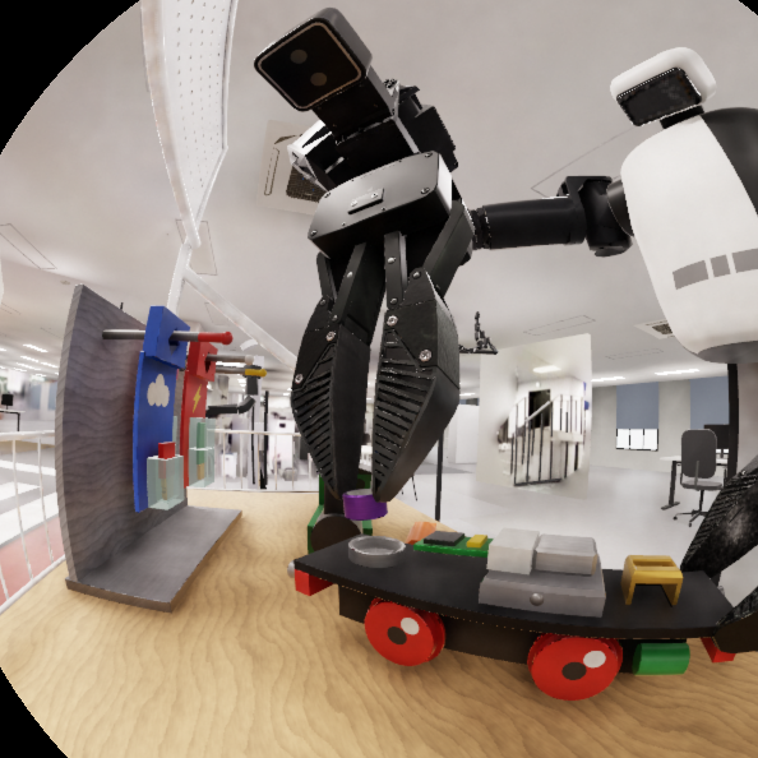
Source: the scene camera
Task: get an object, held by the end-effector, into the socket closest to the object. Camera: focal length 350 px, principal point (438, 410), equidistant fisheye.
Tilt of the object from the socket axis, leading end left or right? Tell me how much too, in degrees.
Right, 7°
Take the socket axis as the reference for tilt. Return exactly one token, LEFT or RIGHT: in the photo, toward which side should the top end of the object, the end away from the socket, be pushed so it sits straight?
RIGHT
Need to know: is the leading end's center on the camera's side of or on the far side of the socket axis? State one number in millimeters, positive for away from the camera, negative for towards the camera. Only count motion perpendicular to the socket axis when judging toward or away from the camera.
5.4
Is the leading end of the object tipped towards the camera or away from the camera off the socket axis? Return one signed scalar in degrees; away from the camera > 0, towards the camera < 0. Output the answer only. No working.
-1
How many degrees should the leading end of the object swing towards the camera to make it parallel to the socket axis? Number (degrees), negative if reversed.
-1
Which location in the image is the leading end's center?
(366, 515)
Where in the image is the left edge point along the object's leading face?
(345, 516)
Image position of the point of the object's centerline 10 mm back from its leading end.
(364, 491)
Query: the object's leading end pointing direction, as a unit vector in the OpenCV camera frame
[0.08, 1.00, -0.05]
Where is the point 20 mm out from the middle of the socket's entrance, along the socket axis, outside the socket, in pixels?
(377, 496)
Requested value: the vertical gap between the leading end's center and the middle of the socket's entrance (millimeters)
10.8 mm
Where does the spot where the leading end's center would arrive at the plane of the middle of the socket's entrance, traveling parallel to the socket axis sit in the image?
(366, 539)
